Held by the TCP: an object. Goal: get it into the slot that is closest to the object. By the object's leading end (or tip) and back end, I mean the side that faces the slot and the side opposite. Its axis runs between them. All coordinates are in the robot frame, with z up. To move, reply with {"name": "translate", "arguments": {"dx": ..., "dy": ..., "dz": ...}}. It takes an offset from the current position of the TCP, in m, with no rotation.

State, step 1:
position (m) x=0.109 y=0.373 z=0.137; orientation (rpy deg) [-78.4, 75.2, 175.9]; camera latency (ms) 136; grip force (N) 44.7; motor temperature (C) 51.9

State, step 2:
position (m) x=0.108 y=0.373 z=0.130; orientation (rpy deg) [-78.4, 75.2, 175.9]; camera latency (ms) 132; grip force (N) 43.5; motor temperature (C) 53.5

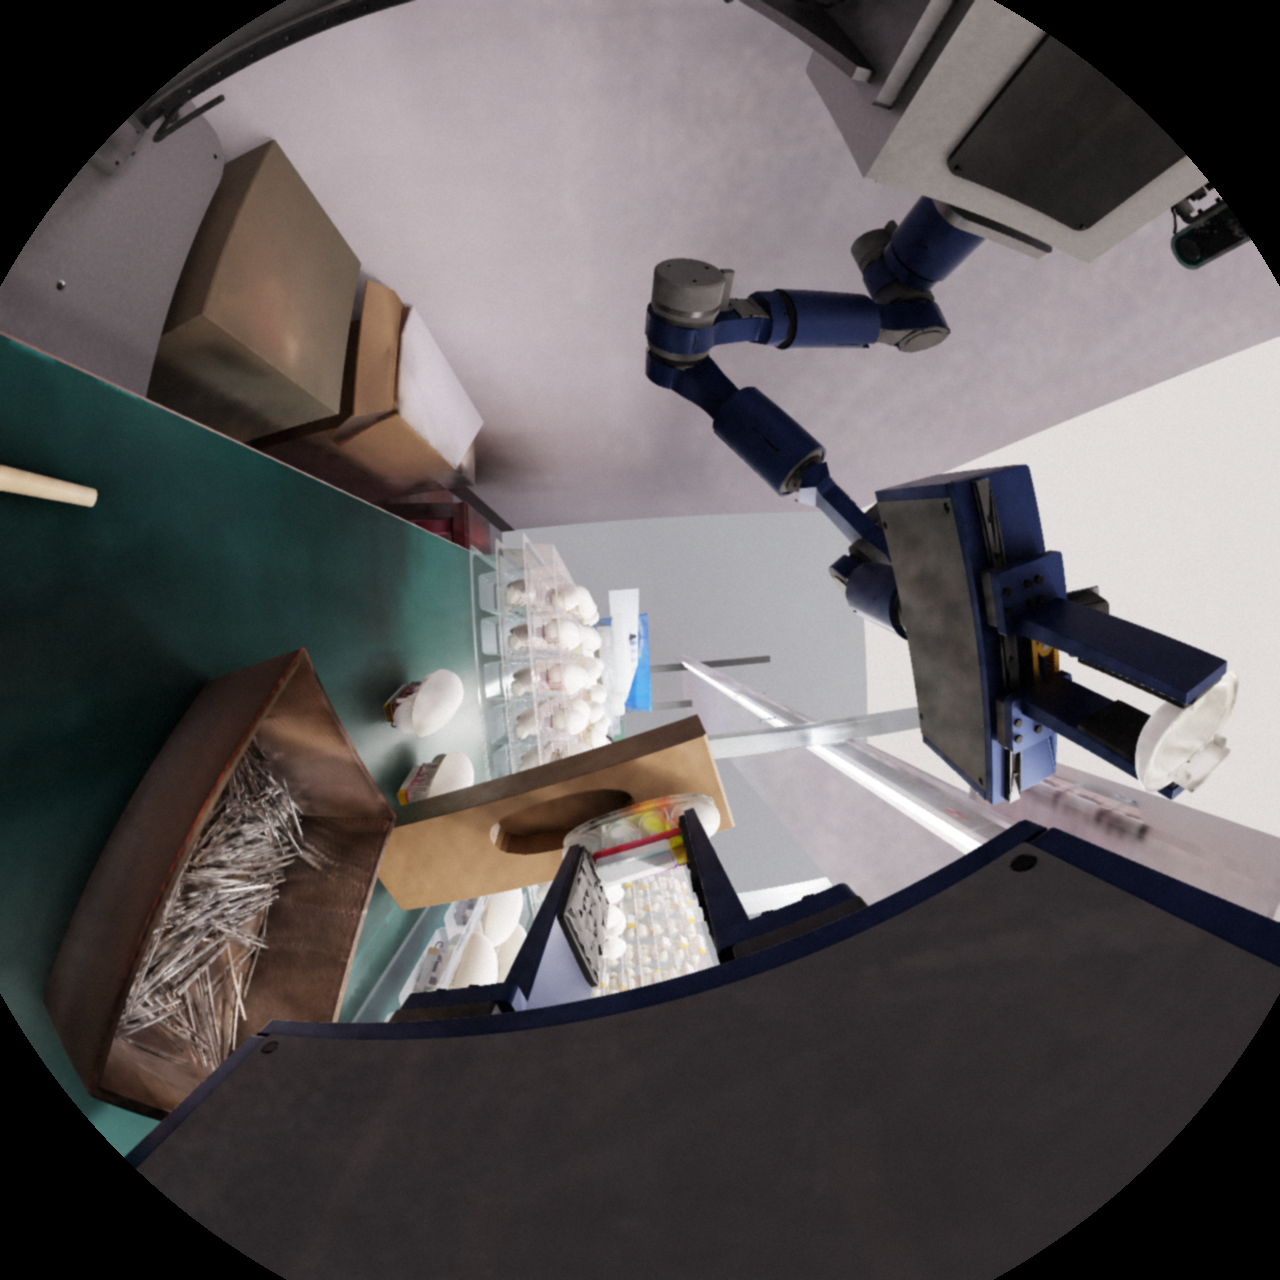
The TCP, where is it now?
x=0.108 y=0.373 z=0.130
